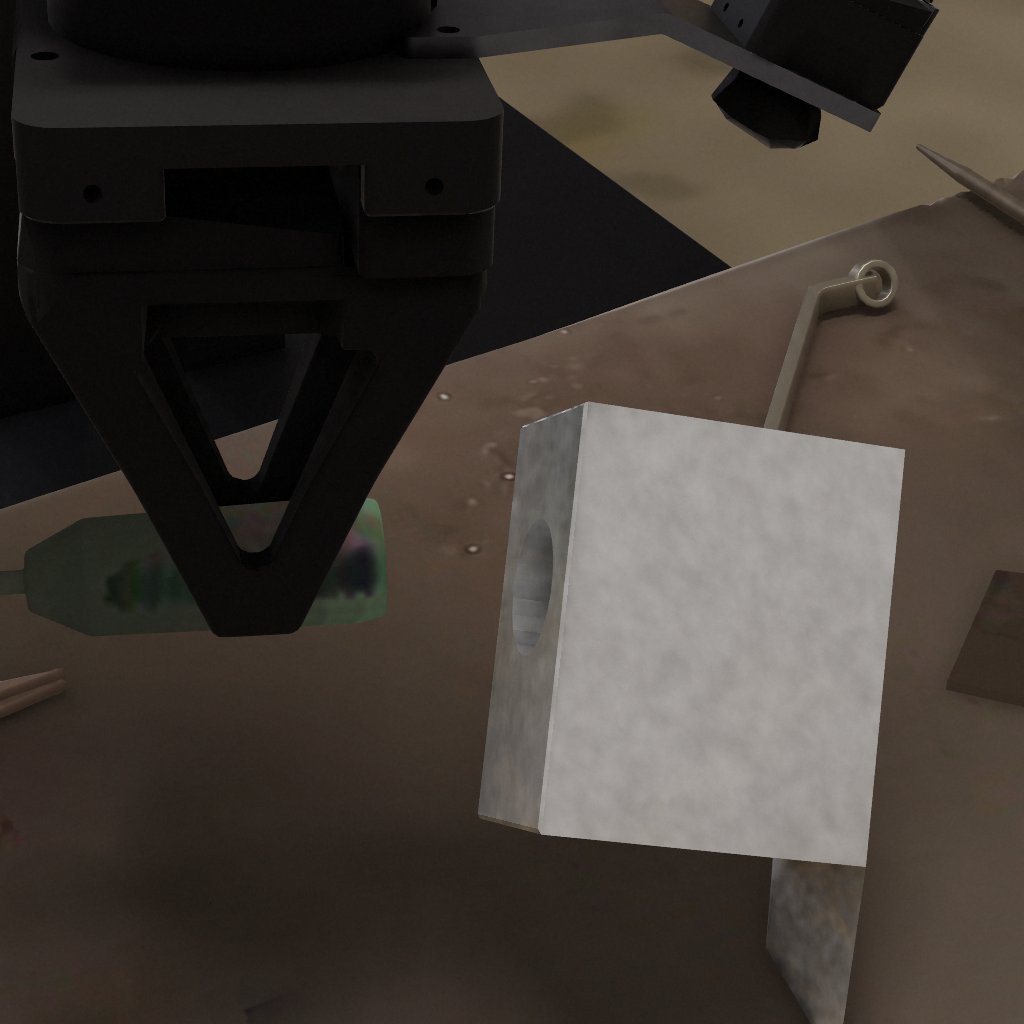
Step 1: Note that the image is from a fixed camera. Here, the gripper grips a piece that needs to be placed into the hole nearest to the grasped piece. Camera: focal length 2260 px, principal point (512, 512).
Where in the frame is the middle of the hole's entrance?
(532, 586)

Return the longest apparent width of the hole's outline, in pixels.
138 px

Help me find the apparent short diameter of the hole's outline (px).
37 px

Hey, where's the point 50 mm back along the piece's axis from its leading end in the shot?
(84, 577)

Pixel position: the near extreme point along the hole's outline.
(551, 589)

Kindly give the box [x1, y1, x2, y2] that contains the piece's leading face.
[373, 497, 387, 617]

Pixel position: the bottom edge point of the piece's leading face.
(384, 618)

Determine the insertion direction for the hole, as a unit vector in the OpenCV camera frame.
[0.96, 0.13, 0.26]

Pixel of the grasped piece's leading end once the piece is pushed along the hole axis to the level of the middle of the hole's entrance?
(521, 576)

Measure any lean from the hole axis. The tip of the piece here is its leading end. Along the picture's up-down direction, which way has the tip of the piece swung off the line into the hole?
Upward

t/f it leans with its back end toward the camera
false

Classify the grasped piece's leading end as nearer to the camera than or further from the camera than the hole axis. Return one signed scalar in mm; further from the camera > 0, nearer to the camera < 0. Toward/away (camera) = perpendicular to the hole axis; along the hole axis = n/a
7.5

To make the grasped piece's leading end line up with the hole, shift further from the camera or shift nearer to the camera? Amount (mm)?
Nearer, 7.5 mm
